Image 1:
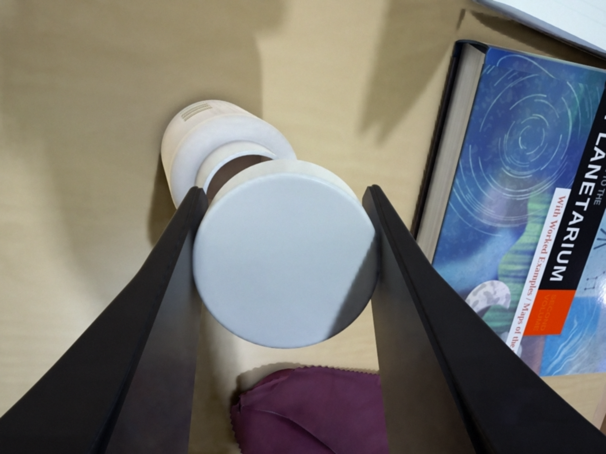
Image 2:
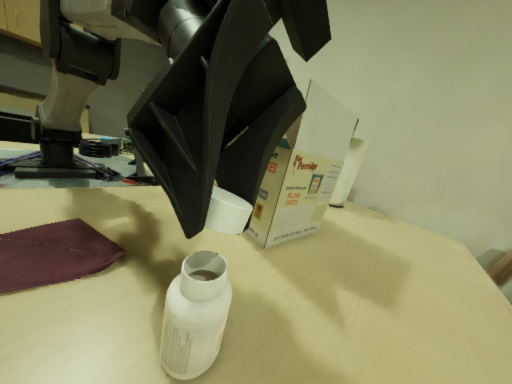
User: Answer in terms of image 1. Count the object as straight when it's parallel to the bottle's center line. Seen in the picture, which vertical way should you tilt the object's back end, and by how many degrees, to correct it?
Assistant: Down, 3°

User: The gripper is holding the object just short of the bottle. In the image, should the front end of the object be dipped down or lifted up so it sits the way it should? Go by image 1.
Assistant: up

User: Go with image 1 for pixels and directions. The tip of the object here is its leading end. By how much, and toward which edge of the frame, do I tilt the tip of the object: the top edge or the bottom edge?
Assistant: 3° toward the top edge

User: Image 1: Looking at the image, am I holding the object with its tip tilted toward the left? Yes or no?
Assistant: No

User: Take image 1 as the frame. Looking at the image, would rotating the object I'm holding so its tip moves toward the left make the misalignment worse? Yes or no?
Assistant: No
